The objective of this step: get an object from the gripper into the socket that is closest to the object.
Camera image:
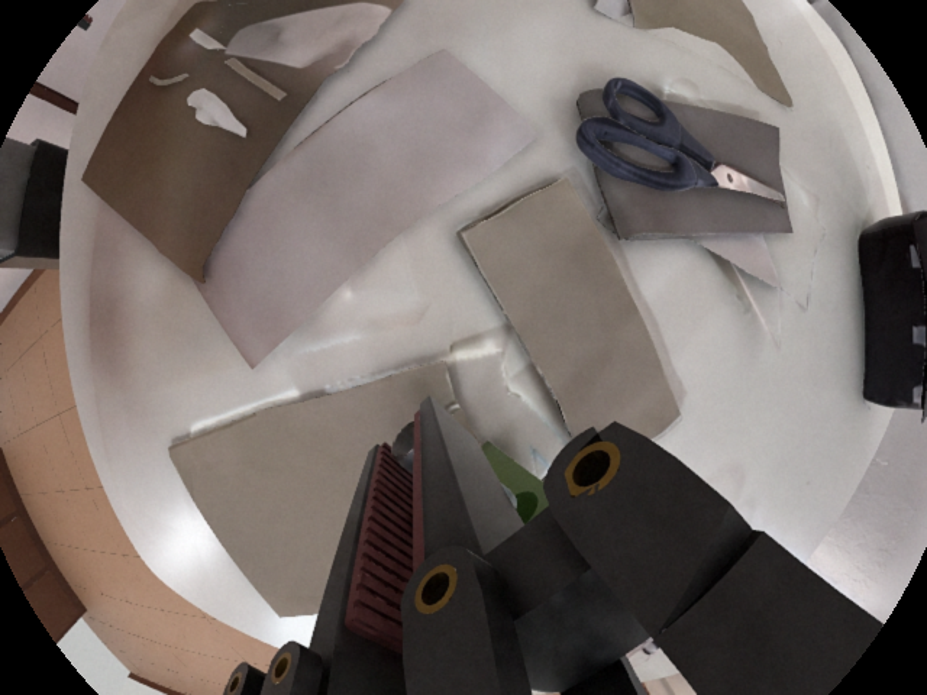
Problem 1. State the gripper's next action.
Tilt the object's tail end 8° to the right and 15° further from the camera, pivoting on its leading end. Shift the object 2 mm to the right and 4 mm nearer to the camera. Then push it straight in.
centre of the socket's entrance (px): [514, 512]
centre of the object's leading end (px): [502, 508]
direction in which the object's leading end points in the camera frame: [0.62, 0.66, 0.42]
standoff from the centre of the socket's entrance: 2 mm
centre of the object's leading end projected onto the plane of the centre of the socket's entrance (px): [505, 512]
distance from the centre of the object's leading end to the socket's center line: 5 mm
